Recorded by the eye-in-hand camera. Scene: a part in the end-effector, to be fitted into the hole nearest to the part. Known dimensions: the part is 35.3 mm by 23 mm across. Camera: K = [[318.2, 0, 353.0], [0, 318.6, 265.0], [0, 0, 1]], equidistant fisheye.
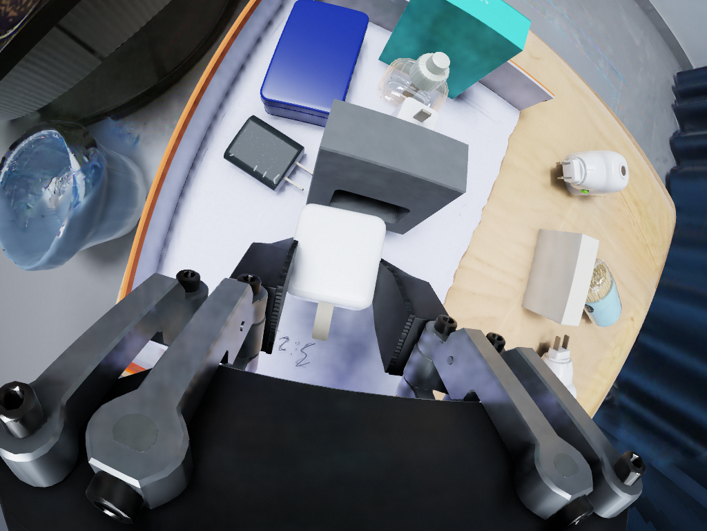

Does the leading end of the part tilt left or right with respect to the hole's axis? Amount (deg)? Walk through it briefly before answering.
Leading end at (344, 216)
50 mm back along its center line: (320, 333)
If it were straight, that would be at (319, 332)
The difference has a component of 1.1 px right
At about 2.48 px/mm, that's 1.1 / 2.48 = 0.4 mm
Its back end leans asin(0.4 / 50) = 0° that way
Final answer: 0°

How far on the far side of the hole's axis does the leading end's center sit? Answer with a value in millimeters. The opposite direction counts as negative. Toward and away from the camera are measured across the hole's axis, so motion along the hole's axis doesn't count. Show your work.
Leading end at (344, 216), hole at (368, 207)
Gap along the axis ≈ 12.5 mm
Pushed straight in, it lands at (350, 190)
Its miss has a component of 13.4 px closer to the camera
Scale that way ≈ 0.84 px/mm
Offset = 13.4 / 0.84 = 16.0 mm
Final answer: -16.0

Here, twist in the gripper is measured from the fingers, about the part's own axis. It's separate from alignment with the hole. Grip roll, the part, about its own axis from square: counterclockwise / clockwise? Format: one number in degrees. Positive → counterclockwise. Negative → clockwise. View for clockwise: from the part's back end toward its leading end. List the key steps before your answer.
Across its leading end, its midline runs from (308, 209) to (380, 223)
Square in the fingers, that would run from (308, 207) to (379, 225)
So it's rolled about 6° counterclockwise
Final answer: +6

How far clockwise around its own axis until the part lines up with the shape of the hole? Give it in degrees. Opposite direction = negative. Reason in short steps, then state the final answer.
Across its leading end, its midline runs from (308, 209) to (380, 223)
Matched to the hole, that would run from (308, 207) to (379, 225)
So it's rolled about 8° counterclockwise
Final answer: +8
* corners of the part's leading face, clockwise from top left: (306, 199), (384, 215), (376, 230), (309, 217)
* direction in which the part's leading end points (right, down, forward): [0.19, -0.97, 0.18]
